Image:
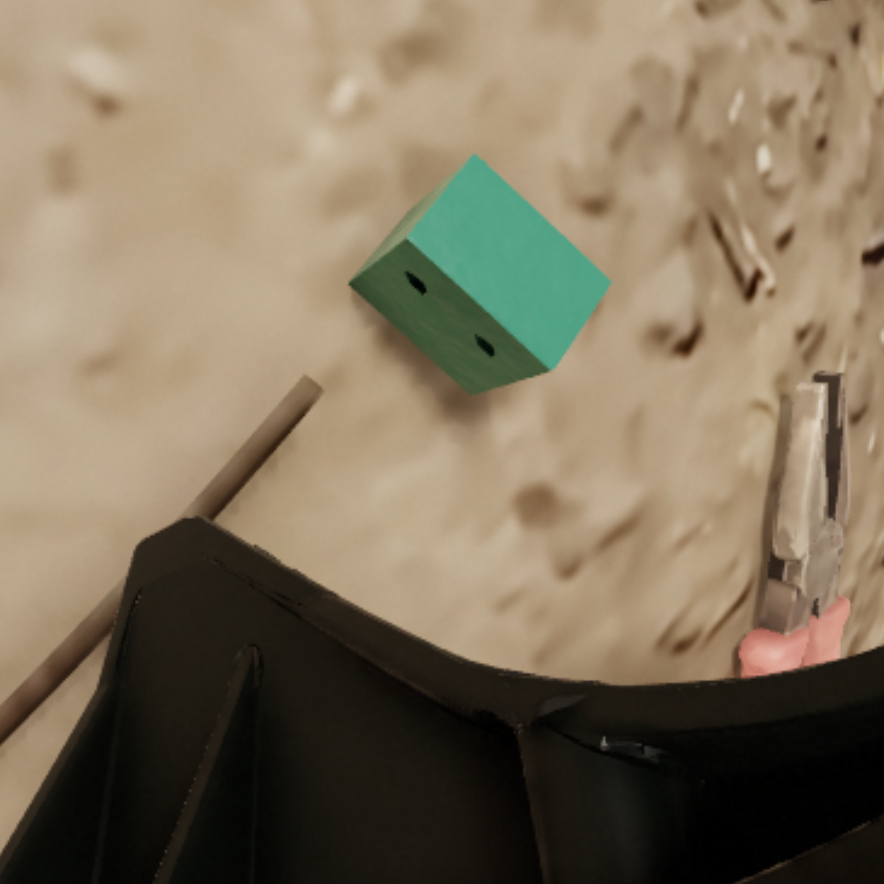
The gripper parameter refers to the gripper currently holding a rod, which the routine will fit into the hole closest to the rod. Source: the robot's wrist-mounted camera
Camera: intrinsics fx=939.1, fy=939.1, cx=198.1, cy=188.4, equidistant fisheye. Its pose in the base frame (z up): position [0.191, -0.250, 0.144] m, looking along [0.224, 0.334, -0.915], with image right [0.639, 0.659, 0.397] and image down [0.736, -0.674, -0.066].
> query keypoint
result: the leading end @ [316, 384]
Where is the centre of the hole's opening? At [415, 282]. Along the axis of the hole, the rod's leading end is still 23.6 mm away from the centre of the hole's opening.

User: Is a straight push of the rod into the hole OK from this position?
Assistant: Not yet. Tilt the rod's tail end 5° nearer to the camera, pivoting on its leading end. Move the rod 1.7 mm to the right. Then slide it straight in.
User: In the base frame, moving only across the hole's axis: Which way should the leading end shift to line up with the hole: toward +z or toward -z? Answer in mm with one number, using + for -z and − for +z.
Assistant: -0.8
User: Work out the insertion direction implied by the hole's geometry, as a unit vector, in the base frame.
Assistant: [0.00, 1.00, 0.00]
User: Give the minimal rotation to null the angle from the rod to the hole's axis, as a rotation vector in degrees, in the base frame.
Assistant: [-5, 0, -2]
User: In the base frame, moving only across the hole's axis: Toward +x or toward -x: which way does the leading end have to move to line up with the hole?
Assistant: +x
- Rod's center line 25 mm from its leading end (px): [207, 508]
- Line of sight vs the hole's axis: 66°
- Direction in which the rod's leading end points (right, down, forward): [0.66, -0.70, 0.25]
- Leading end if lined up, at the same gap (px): [325, 392]
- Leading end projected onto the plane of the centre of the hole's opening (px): [407, 275]
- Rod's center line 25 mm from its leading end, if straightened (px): [208, 508]
